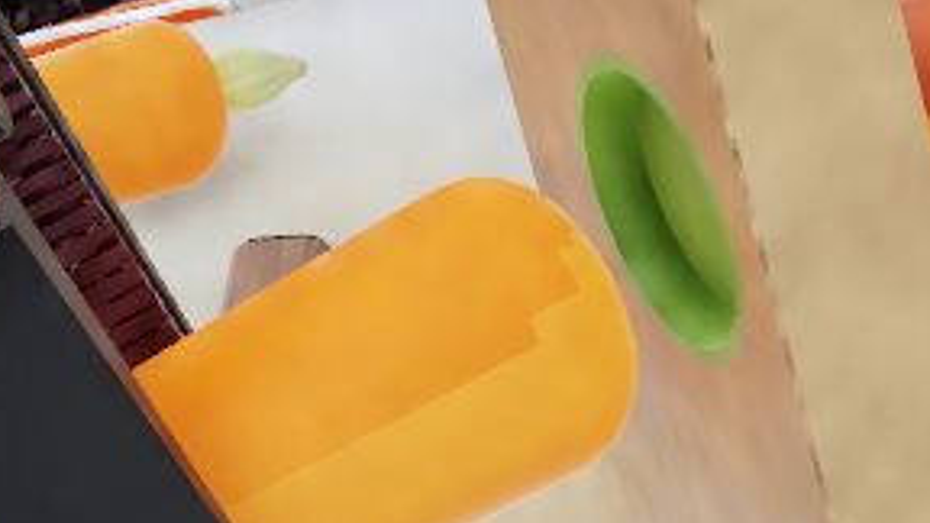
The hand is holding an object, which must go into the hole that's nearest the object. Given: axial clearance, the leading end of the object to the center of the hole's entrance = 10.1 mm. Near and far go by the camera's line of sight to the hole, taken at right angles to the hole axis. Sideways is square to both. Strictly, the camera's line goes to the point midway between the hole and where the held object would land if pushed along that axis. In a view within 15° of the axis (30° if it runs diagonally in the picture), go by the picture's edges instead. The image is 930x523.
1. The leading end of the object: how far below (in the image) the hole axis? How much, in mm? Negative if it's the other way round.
6.7

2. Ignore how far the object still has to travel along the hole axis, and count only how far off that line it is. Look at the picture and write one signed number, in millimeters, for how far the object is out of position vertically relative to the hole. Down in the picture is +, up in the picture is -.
+6.7 mm

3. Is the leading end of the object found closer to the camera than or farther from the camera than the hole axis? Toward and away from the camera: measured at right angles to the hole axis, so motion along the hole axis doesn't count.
Farther

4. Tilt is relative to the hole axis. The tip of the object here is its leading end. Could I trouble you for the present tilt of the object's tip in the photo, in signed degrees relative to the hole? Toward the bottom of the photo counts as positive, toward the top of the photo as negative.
-5.9°

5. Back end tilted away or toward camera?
away

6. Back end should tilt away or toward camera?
toward
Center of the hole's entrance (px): (652, 207)
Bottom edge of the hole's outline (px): (712, 349)
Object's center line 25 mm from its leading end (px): (455, 353)
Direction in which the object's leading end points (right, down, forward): [0.89, -0.41, 0.19]
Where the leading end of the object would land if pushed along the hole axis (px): (657, 253)
